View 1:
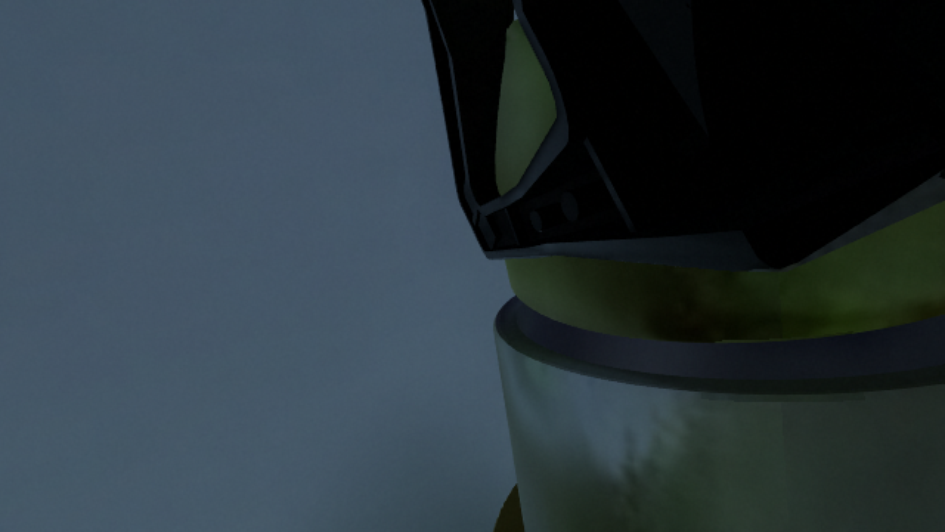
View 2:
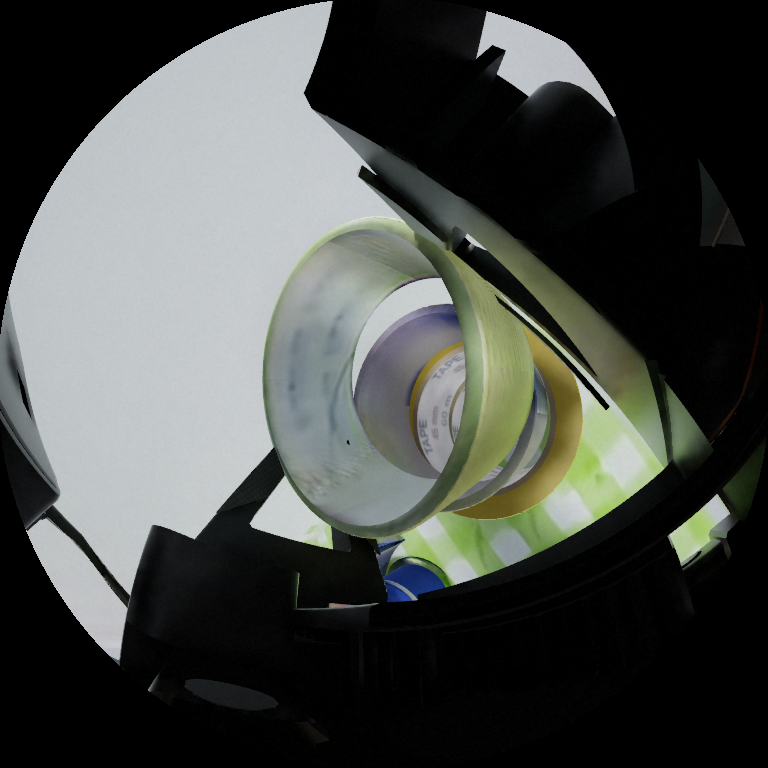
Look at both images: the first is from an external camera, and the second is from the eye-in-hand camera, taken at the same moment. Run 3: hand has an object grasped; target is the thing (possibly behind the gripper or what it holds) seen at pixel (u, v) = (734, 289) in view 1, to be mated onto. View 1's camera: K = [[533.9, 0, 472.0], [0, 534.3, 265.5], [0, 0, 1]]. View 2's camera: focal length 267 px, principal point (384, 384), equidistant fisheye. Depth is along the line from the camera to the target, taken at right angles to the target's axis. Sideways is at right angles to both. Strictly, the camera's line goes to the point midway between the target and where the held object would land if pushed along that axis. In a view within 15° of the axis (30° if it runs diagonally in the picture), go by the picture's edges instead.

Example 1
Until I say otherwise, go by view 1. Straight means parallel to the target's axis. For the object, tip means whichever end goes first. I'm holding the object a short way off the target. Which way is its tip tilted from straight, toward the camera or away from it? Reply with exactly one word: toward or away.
away

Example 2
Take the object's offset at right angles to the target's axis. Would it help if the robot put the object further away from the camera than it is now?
No

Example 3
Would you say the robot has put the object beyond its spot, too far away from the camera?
Yes

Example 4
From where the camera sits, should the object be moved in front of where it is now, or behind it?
in front
